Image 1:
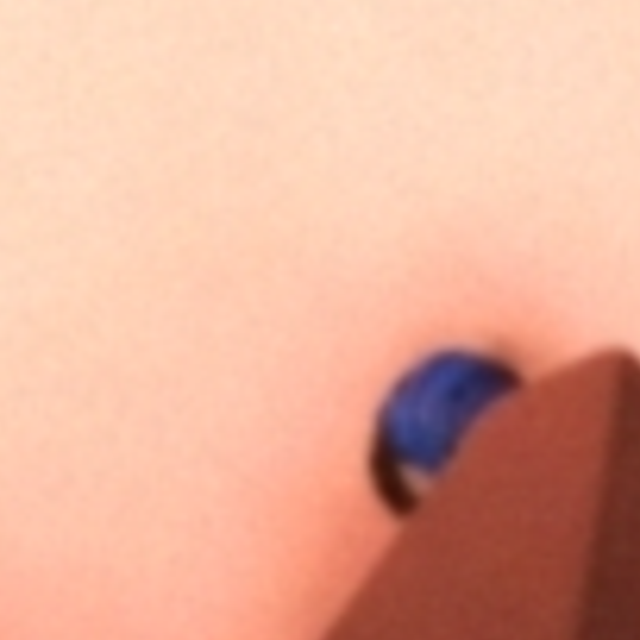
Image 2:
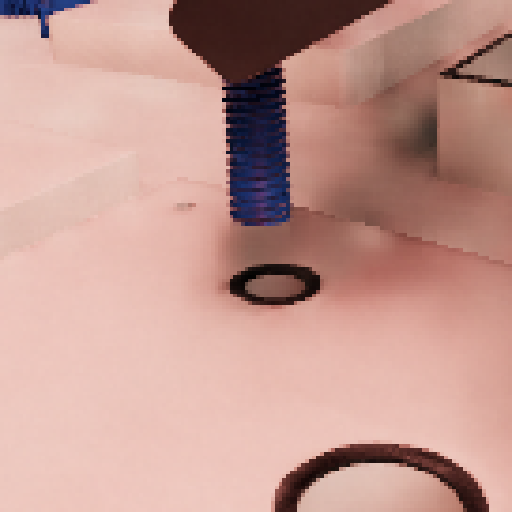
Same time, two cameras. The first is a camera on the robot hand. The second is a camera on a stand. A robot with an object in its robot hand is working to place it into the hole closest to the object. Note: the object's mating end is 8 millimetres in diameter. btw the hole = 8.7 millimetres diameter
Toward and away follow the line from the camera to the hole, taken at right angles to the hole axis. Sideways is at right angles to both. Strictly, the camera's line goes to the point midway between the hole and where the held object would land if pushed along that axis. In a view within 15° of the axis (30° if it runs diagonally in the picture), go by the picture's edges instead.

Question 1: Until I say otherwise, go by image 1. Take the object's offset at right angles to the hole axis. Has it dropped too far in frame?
No
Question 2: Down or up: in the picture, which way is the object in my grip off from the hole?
up
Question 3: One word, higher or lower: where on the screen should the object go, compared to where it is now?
lower
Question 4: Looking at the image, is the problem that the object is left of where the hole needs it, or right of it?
It's left of it.
